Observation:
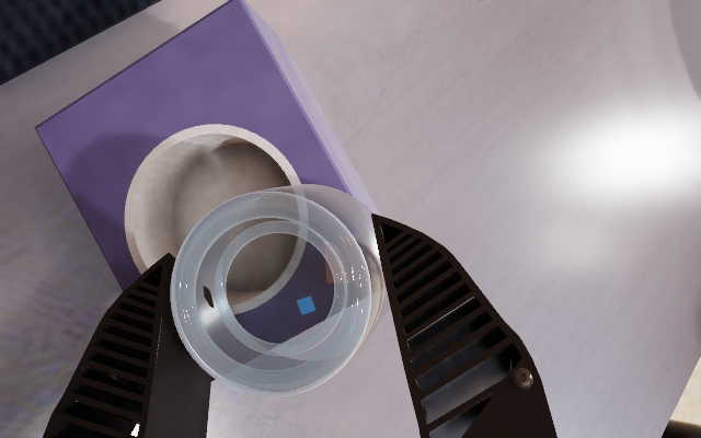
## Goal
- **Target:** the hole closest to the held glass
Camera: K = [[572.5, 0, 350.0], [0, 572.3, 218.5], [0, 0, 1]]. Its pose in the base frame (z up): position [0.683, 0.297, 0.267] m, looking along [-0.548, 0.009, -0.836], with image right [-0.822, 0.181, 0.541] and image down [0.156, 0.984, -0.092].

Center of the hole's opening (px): (214, 220)
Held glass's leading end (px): (307, 272)
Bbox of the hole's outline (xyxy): [133, 133, 298, 306]
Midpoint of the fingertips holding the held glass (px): (285, 246)
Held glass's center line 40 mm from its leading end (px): (270, 293)
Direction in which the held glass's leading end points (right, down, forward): [0.12, -0.02, 0.99]
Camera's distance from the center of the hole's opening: 17.3 cm
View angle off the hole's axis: 21.5°
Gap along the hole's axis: 2.9 mm
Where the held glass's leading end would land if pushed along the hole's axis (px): (309, 271)
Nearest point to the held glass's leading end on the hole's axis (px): (210, 221)
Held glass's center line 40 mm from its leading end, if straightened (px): (267, 296)
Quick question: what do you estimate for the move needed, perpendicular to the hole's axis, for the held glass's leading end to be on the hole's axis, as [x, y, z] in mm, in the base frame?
[19.1, -19.4, -16.9]
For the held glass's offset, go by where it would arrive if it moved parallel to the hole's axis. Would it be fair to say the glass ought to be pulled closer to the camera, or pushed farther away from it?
pushed
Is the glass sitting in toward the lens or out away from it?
in
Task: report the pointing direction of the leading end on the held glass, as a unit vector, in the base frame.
[-0.65, 0.01, -0.76]
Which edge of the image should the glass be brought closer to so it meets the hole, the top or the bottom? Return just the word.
top
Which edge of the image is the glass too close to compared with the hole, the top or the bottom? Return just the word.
bottom
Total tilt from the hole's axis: 1.3°
